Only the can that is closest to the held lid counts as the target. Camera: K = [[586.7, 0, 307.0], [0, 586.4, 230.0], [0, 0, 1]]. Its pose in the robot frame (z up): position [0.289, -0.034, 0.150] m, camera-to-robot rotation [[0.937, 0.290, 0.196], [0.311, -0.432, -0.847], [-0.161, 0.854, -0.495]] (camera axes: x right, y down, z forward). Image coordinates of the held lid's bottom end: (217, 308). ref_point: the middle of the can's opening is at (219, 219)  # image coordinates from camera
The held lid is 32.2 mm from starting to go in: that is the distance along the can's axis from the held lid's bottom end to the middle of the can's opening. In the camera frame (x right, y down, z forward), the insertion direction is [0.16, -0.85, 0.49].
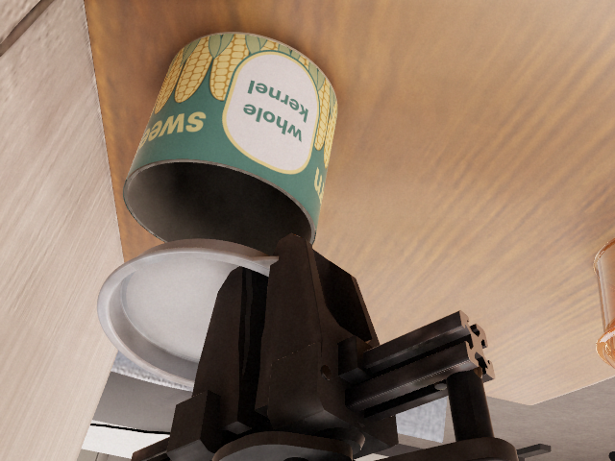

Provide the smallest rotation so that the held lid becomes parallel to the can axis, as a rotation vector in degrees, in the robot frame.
[17, 0, 0]
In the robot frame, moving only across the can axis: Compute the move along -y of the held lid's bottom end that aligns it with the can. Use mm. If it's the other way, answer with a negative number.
5.3
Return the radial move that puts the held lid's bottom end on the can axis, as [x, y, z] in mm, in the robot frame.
[-6.2, -5.3, 0.0]
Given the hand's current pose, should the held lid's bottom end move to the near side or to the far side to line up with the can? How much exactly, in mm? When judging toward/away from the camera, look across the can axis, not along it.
Far side, 4.8 mm
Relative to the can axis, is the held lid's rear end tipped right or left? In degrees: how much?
Right, 1°
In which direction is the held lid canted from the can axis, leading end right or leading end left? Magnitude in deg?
Left, 1°
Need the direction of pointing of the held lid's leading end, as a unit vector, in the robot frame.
[0.00, -0.29, -0.96]
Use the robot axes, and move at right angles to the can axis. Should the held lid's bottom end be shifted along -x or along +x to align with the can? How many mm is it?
-x, 6.2 mm
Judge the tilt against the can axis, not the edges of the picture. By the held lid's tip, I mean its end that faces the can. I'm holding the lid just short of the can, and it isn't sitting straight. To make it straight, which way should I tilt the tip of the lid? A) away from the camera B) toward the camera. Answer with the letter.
B
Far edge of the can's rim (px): (210, 257)
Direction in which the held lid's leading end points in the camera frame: [0.07, -0.69, 0.72]
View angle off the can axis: 61°
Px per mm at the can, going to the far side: 1.4
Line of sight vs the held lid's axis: 53°
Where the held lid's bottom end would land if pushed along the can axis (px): (241, 217)
